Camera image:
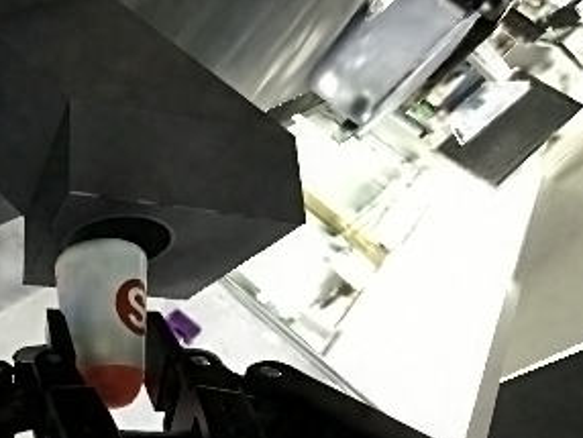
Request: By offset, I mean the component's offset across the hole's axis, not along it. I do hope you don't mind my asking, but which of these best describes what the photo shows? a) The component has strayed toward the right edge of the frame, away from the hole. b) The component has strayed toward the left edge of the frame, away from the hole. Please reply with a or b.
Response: b

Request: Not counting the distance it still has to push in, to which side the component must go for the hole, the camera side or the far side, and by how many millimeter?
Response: To the camera side, 3 mm.

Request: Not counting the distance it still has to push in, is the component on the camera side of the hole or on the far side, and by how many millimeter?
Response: On the far side, 3 mm.
